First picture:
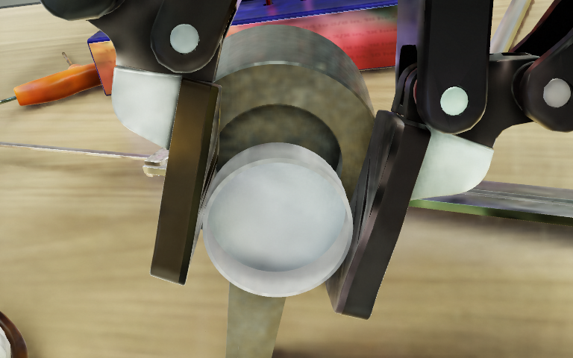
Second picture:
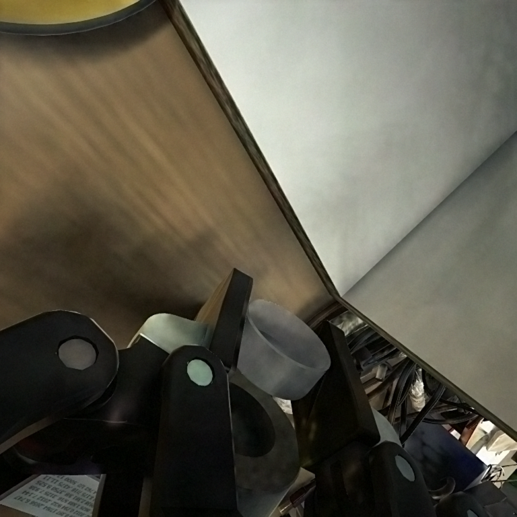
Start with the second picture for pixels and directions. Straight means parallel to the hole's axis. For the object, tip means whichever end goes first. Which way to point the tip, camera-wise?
Toward the camera.
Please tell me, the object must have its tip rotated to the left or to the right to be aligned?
To the right.
